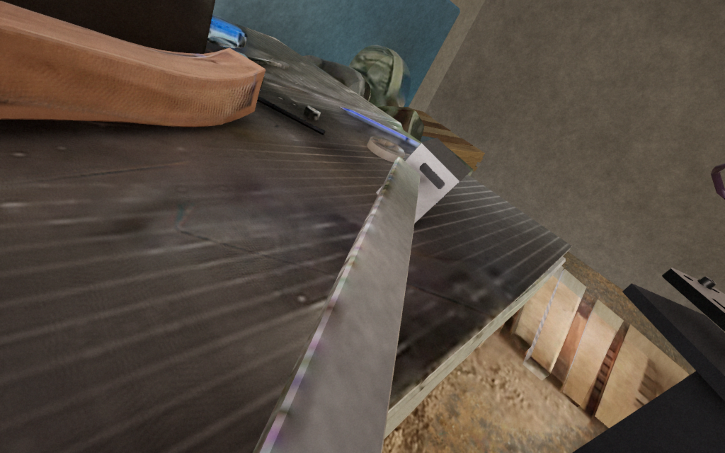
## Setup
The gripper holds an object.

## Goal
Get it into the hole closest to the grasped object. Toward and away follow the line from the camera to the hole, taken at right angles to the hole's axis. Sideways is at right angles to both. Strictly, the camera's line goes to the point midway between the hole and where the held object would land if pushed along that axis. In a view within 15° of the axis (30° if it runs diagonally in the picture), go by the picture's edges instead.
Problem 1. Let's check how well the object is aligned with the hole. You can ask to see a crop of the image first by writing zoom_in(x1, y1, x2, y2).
zoom_in(330, 90, 490, 250)
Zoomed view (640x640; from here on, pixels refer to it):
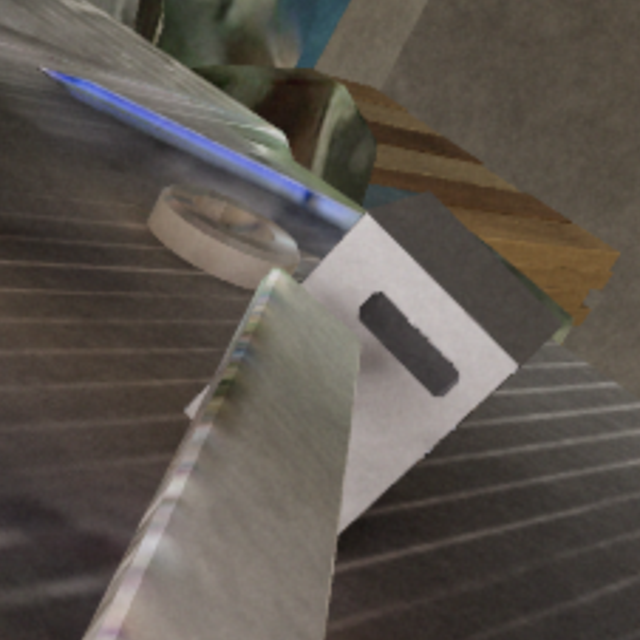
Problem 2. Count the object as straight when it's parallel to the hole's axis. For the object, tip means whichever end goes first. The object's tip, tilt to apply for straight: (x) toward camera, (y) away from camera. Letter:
x
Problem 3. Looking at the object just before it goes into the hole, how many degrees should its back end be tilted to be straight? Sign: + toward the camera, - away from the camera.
-10°
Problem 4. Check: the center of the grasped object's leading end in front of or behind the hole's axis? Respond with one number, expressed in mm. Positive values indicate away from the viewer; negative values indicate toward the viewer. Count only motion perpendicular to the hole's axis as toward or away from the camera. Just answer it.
8.2
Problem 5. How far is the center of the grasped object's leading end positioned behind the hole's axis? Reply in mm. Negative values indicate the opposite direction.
8.2
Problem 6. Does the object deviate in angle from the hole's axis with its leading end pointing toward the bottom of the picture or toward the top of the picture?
Up
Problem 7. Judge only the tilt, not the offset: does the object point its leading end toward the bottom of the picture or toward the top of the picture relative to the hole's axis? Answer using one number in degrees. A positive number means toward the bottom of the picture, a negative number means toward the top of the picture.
-11
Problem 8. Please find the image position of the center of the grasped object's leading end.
(312, 312)
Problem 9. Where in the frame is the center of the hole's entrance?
(408, 344)
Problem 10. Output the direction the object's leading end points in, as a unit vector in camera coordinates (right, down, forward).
[0.18, -0.39, 0.90]
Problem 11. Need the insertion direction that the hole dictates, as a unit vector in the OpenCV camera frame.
[0.43, -0.29, 0.86]
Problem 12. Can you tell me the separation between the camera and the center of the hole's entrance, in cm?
25.4 cm
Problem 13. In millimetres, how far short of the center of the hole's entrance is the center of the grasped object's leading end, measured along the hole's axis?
12.6 mm
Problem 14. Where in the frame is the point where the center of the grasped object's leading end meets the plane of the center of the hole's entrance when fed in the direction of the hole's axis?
(334, 302)
